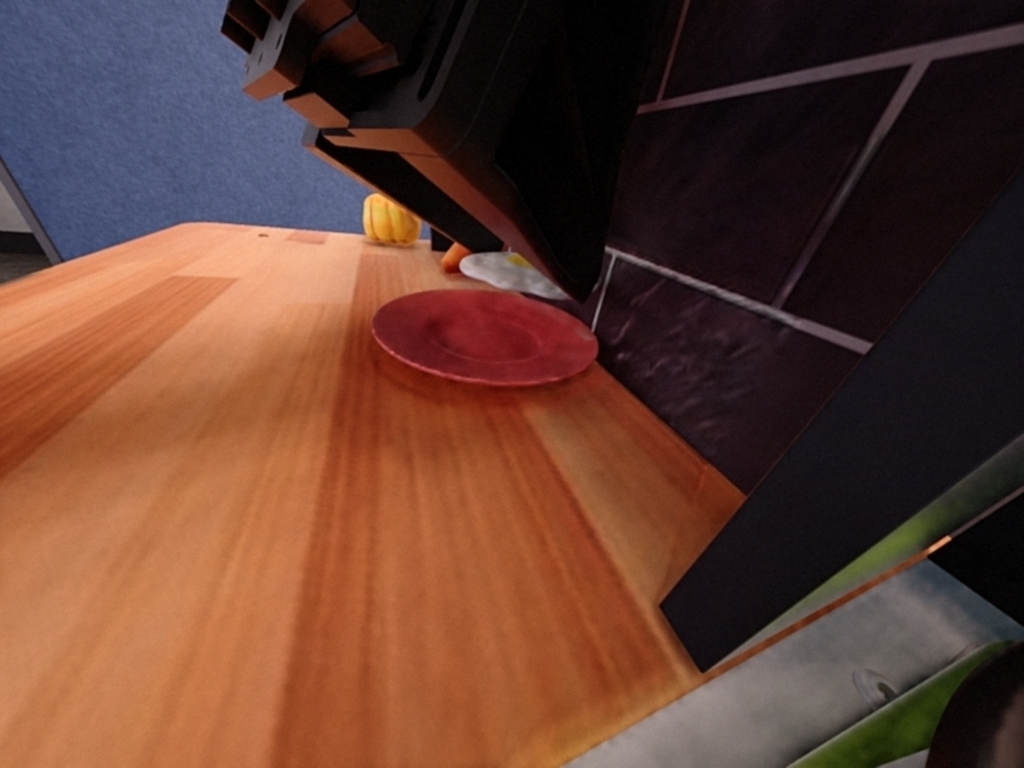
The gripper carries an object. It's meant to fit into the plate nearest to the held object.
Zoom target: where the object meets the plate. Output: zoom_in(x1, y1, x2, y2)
zoom_in(250, 130, 680, 560)
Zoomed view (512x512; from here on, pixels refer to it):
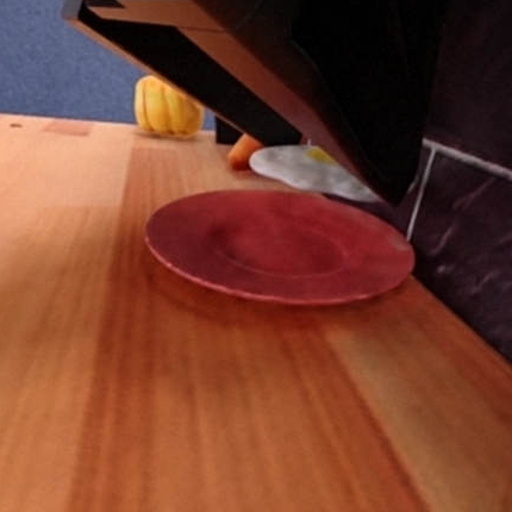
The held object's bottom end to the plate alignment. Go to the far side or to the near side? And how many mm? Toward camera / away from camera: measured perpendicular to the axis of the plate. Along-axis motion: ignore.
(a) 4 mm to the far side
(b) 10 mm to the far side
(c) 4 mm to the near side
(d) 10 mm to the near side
d
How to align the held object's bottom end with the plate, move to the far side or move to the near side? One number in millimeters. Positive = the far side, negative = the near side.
-10
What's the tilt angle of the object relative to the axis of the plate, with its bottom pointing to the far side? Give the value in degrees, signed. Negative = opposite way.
0
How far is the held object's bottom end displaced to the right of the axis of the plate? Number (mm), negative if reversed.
+15
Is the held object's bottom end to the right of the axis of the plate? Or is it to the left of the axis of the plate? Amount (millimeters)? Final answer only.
15 mm right
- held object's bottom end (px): x=334, y=177
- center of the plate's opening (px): x=285, y=231
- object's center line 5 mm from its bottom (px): x=337, y=163
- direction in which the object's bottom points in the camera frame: [-0.12, 0.83, 0.54]
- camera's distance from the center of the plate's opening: 14.0 cm
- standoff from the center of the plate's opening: 19 mm
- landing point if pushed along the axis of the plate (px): x=326, y=227
